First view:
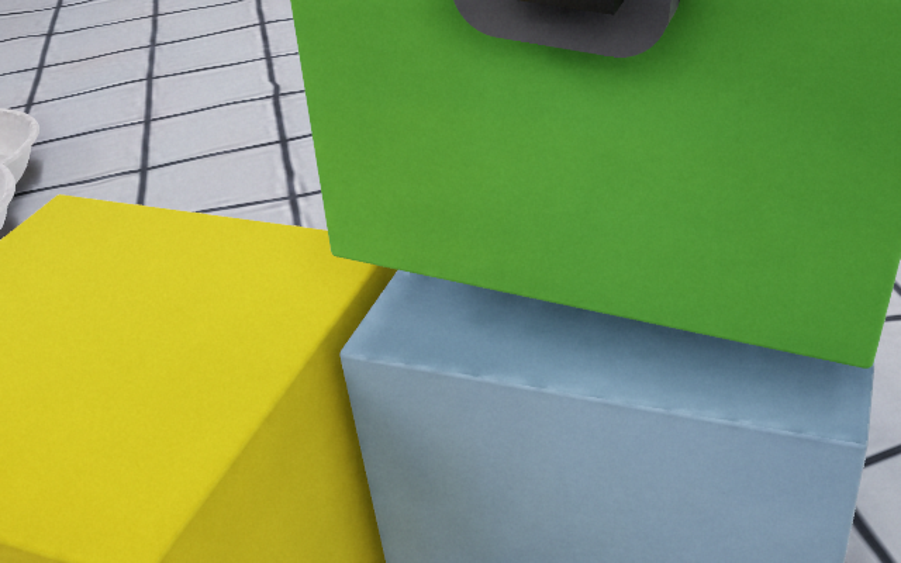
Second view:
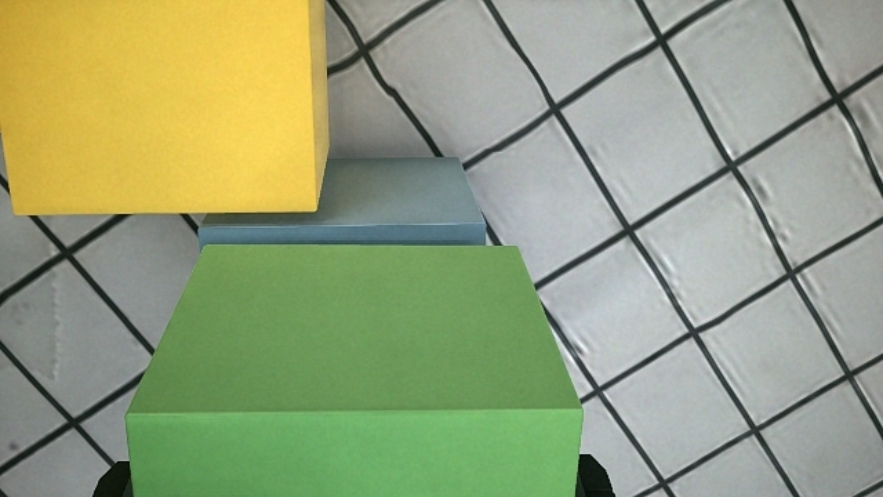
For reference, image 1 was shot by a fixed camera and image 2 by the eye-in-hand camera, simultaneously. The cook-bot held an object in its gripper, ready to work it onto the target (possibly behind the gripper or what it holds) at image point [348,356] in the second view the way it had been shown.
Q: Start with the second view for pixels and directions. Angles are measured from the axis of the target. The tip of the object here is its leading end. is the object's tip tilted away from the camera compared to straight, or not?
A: no
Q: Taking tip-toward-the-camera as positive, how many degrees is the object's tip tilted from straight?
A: 3 degrees
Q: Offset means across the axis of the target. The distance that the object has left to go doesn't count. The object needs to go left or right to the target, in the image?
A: Left
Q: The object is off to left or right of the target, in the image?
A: Right
